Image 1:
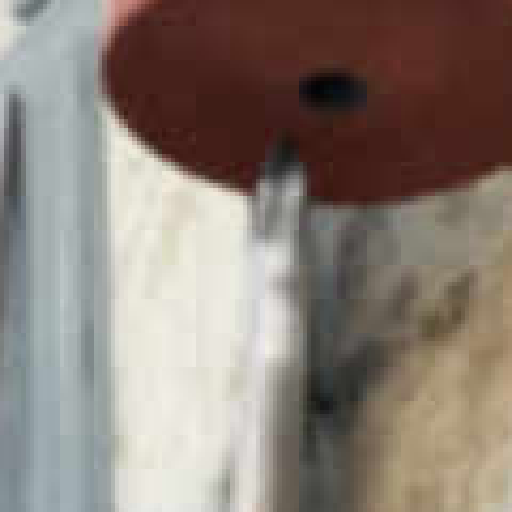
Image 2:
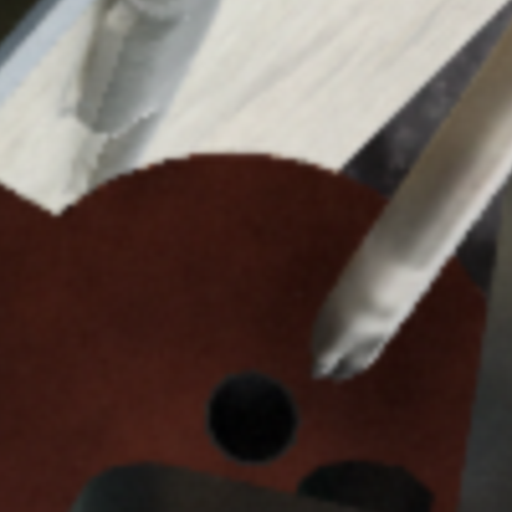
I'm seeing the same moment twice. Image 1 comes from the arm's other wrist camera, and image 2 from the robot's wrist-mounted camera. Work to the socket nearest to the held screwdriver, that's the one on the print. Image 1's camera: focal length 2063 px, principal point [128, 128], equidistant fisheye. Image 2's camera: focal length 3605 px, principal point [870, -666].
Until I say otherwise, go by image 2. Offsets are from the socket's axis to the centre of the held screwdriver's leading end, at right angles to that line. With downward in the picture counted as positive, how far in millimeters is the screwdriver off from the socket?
-2.9 mm
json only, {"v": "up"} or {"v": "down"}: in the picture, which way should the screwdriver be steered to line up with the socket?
{"v": "down"}
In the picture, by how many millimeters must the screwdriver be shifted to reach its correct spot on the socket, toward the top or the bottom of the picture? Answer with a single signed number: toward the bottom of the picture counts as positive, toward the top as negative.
+2.9 mm
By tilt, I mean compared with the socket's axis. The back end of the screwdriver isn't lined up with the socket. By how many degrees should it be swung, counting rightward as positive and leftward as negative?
-2°
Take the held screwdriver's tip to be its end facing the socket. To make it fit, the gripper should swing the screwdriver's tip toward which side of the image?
Right
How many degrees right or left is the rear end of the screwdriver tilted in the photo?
2° right.
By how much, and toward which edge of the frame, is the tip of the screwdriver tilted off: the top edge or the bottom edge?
4° toward the bottom edge
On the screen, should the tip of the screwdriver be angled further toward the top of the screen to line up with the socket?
Yes
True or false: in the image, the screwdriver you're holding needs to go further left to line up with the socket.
True
